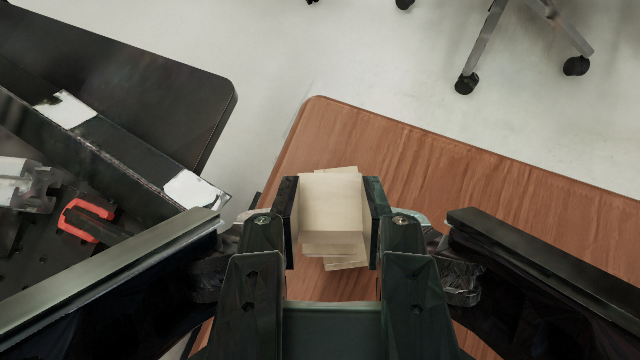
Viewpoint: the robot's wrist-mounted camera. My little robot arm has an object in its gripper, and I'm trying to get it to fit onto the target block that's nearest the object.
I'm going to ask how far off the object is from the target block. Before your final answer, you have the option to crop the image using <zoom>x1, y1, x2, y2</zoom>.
<zoom>270, 160, 390, 280</zoom>
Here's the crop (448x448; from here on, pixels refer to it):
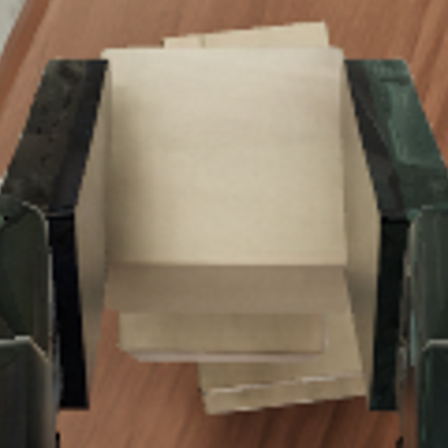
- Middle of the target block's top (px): [223, 242]
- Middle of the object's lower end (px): [223, 205]
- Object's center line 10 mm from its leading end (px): [223, 165]
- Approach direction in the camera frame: [0.02, 0.27, 0.96]
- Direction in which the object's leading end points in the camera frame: [0.02, 0.56, 0.83]

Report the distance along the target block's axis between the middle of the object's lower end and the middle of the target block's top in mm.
Unclear from nearly end-on: roughly 8 to 26 mm. A side view would help.
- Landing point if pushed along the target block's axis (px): [222, 230]

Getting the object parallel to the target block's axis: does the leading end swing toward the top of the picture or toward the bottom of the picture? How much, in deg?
Up, 18 degrees

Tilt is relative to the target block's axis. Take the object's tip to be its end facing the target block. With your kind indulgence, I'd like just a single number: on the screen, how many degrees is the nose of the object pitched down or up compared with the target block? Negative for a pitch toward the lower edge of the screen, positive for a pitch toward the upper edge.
-18°

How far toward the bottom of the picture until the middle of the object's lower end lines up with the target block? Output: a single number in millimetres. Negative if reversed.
+1.7

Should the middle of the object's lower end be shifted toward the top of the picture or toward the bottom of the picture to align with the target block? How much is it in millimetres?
Down, 1.7 mm

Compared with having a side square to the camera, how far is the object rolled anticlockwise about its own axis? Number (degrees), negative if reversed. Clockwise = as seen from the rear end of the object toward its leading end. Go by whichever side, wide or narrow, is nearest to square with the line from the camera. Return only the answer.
+1
